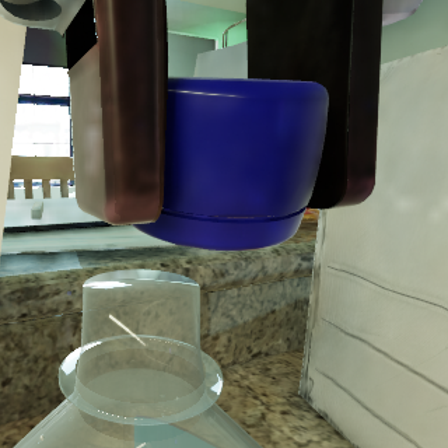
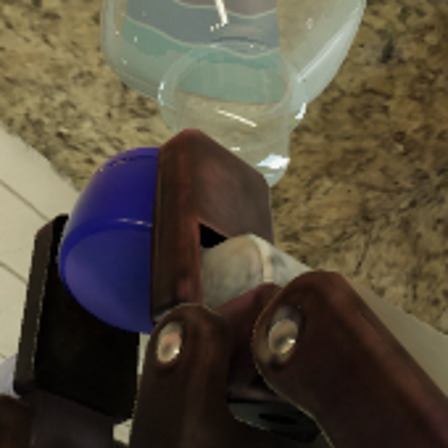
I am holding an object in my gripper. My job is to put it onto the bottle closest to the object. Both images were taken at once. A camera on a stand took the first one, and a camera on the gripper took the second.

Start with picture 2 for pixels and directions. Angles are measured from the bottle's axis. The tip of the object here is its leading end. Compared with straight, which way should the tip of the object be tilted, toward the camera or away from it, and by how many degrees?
Toward the camera, 10°
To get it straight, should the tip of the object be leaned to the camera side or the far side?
Lean it 10° to the camera side.
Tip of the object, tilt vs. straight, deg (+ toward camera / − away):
-10°
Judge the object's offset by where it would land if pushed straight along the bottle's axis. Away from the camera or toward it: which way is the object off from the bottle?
toward
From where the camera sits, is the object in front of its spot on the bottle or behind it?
in front
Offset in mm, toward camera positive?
3 mm
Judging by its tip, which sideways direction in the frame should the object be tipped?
Left
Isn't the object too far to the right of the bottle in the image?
No
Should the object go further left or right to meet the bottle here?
right
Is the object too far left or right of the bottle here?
left
